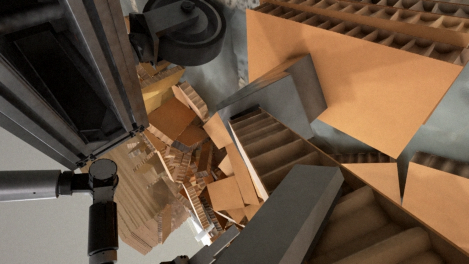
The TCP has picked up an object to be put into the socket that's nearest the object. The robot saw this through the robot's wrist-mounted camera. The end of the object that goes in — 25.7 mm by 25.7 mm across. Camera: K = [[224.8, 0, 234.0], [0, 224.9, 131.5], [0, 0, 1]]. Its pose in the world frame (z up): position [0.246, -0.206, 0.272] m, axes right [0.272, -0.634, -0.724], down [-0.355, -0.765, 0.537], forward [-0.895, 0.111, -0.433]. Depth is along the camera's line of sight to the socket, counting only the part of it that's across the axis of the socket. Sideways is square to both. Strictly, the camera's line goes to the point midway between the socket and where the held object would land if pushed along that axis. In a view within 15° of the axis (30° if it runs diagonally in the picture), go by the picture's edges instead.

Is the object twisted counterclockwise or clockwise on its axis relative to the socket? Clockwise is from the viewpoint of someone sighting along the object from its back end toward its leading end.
Clockwise
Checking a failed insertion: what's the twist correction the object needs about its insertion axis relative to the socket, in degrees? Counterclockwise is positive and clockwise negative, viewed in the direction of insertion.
6°
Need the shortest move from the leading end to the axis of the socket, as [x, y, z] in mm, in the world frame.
[1.3, -1.0, -2.8]
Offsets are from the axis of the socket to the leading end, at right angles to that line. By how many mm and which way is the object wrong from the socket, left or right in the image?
3.2 mm left
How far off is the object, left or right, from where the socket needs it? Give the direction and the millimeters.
3.2 mm left
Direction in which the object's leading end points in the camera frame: [-0.16, -0.29, 0.94]
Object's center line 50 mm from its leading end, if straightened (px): (262, 156)
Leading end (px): (248, 128)
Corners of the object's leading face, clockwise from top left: (227, 119), (259, 106), (268, 136), (238, 148)
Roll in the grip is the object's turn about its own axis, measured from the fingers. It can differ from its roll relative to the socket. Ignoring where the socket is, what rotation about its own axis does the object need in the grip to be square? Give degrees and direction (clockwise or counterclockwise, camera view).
9° counterclockwise
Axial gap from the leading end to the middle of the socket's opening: 4.8 mm
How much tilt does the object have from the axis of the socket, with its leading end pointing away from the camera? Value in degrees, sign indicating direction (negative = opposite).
+1
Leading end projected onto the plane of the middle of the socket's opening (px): (247, 126)
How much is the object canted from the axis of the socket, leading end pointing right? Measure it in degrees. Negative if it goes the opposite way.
-4
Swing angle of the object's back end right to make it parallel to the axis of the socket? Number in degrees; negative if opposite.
-4
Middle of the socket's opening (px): (251, 124)
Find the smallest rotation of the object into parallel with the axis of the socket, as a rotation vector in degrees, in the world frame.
[-2, -4, -1]
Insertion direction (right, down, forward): [-0.10, -0.33, 0.94]
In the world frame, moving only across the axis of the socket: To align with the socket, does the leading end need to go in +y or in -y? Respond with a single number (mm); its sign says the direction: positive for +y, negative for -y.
-1.0
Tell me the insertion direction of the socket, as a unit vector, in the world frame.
[-0.75, 0.42, -0.51]
